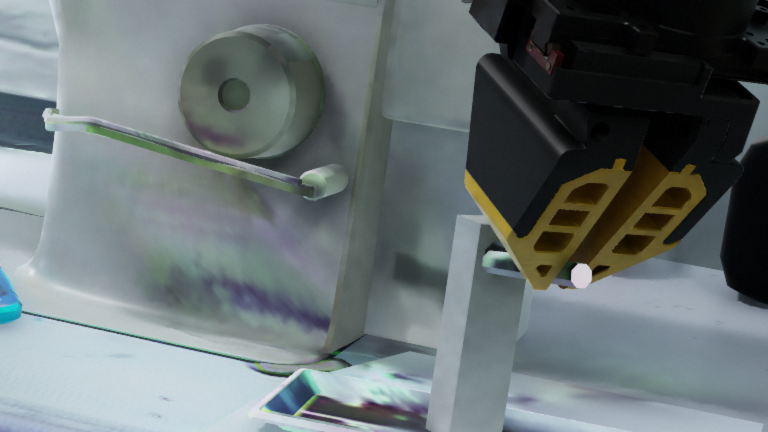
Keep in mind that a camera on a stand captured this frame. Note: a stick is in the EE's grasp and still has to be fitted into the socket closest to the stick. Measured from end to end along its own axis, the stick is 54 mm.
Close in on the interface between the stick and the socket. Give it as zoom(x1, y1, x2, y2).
zoom(440, 220, 540, 320)
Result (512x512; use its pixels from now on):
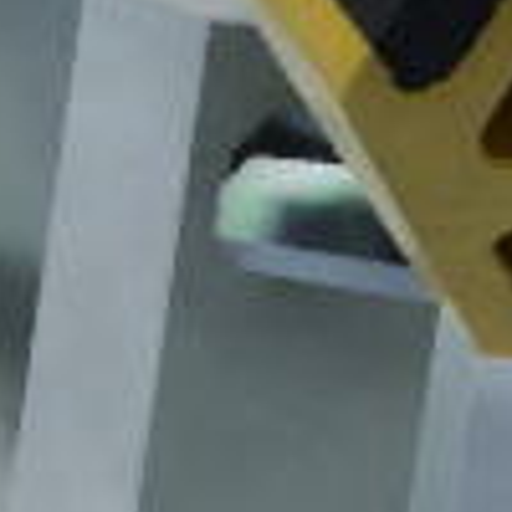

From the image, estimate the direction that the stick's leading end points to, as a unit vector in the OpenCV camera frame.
[-0.44, -0.05, 0.90]

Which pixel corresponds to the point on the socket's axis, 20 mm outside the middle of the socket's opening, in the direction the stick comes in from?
(471,258)

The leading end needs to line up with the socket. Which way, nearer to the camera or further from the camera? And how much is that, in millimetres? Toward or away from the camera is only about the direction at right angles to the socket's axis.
further, 4.0 mm

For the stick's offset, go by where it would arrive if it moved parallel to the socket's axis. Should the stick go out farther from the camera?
Yes

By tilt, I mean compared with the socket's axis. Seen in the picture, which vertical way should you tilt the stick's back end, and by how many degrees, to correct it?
Down, 6.9°

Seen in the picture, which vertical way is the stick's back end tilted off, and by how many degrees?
Up, 6.9°

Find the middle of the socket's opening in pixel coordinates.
(290,184)

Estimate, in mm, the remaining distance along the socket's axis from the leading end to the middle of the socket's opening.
4.0 mm

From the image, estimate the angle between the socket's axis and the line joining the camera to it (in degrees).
38.5°

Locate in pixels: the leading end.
(267,214)

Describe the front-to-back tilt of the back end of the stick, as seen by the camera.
Leaning toward the camera

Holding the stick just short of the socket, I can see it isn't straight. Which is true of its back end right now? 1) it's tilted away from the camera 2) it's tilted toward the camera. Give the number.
2

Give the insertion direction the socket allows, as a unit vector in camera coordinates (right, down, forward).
[-0.52, -0.21, 0.83]

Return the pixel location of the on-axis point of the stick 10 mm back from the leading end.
(345,226)

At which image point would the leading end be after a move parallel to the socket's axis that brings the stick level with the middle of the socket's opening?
(232,200)
